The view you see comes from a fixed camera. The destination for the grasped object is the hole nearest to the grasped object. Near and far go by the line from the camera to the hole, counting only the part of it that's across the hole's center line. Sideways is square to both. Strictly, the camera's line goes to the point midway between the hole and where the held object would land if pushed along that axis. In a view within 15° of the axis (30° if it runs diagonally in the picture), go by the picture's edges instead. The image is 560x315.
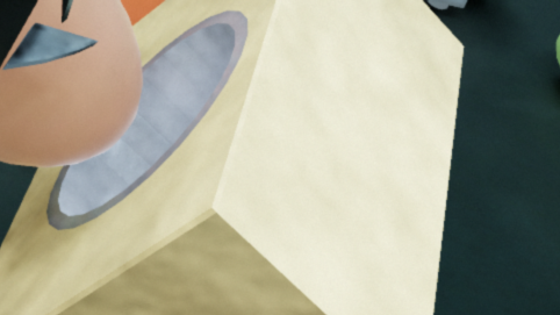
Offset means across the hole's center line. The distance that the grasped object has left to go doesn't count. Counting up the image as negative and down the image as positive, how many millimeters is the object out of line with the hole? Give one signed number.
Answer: +4.3 mm
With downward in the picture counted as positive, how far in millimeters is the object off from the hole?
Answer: +4.3 mm
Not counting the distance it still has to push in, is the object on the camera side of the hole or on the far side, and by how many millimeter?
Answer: On the camera side, 6.8 mm.
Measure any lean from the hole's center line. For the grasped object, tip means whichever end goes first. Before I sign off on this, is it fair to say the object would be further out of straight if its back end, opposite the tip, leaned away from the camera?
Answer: Yes
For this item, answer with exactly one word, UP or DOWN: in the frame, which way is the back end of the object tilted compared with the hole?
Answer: DOWN
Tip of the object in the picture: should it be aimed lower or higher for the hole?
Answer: lower
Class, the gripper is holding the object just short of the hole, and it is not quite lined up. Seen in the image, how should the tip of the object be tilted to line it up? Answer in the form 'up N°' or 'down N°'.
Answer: down 4°
